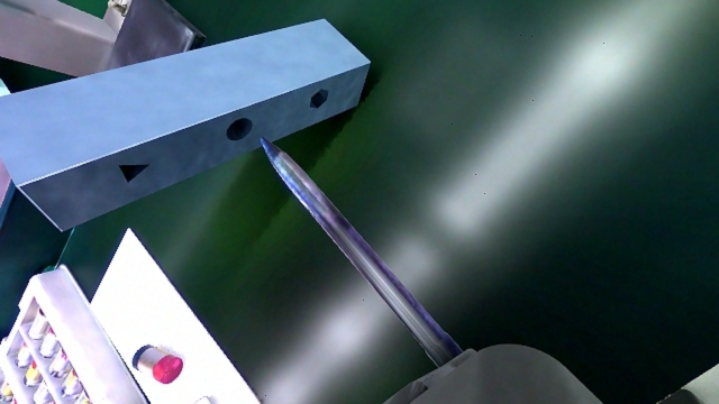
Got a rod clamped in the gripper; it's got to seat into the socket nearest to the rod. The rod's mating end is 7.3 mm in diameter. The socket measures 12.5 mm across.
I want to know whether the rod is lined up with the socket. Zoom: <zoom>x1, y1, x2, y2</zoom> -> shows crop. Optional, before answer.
<zoom>190, 80, 330, 220</zoom>
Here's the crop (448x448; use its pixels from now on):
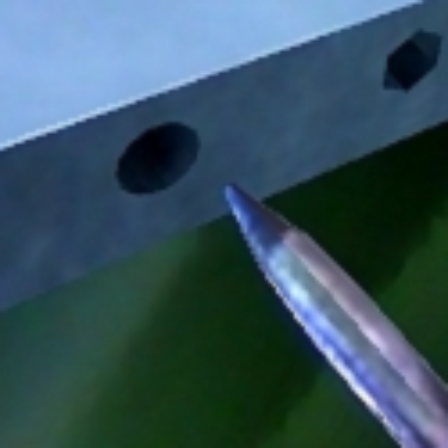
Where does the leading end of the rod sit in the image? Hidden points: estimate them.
(230, 189)
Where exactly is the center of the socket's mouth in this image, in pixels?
(158, 159)
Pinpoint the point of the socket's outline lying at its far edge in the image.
(177, 181)
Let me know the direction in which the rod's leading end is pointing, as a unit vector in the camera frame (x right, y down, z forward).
[-0.64, -0.71, 0.29]
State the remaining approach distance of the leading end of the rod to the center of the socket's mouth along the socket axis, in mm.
11.4 mm
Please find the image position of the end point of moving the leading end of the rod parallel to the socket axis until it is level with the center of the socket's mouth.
(181, 131)
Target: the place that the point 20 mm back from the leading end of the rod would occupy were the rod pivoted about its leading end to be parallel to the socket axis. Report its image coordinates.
(320, 296)
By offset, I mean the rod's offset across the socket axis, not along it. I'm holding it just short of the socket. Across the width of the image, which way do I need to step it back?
To the left.
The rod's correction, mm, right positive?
-4.7 mm
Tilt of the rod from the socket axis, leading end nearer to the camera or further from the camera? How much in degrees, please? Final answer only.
Further, 1°
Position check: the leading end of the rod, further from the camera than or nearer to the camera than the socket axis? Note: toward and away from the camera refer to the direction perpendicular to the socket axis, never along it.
Nearer
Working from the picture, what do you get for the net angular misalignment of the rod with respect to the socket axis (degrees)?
1°
